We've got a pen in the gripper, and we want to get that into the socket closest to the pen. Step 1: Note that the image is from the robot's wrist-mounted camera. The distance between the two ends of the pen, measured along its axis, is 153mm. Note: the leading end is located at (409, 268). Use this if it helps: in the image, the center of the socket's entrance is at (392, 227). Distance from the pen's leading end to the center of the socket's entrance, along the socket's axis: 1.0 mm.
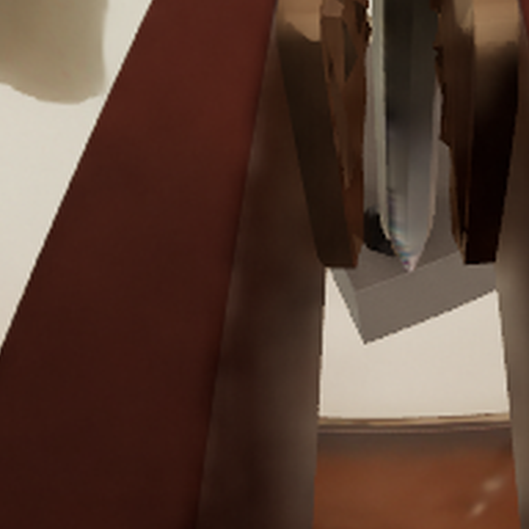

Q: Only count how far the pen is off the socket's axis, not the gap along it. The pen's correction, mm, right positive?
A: -2.3 mm
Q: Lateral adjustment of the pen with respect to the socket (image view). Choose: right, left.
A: Left
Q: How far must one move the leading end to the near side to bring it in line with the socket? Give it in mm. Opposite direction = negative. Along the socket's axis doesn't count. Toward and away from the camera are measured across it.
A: -8.8
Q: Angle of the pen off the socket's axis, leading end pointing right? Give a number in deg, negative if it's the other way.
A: 0
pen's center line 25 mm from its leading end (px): (406, 184)
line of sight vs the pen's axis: 28°
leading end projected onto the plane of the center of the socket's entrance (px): (409, 270)
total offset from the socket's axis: 9.1 mm
